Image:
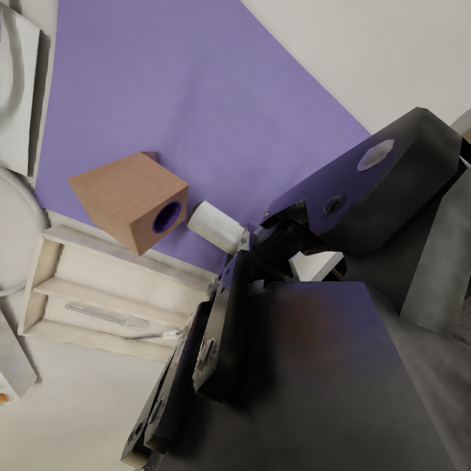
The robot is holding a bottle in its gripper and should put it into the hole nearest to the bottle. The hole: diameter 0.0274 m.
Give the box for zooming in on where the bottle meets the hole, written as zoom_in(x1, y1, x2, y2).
zoom_in(140, 150, 260, 270)
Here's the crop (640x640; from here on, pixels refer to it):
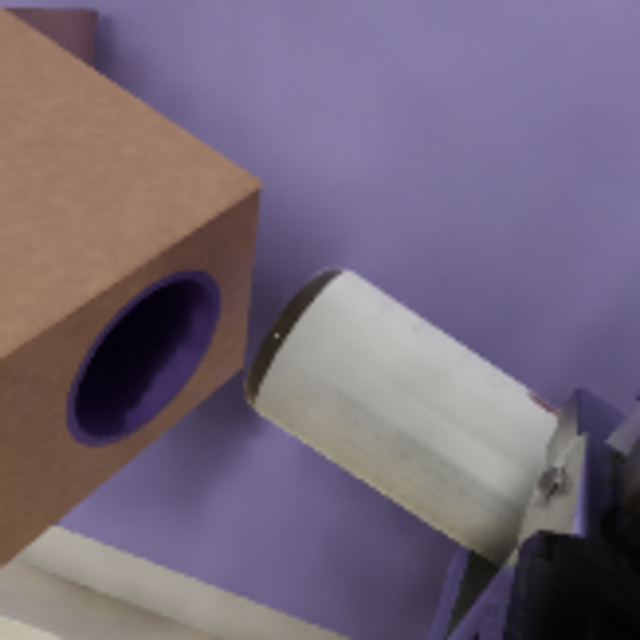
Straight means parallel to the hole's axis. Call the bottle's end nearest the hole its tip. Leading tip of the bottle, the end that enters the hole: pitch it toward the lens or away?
Away
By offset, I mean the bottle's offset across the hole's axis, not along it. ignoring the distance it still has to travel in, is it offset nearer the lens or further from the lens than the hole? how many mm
nearer the lens, 3.5 mm
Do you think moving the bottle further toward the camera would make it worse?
Yes
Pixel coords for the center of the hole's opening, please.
[149, 360]
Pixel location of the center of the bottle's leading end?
[288, 331]
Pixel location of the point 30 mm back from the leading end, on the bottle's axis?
[465, 447]
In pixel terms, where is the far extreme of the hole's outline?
[184, 379]
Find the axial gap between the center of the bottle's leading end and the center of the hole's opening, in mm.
15.7 mm
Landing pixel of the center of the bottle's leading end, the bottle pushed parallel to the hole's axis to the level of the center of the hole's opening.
[200, 271]
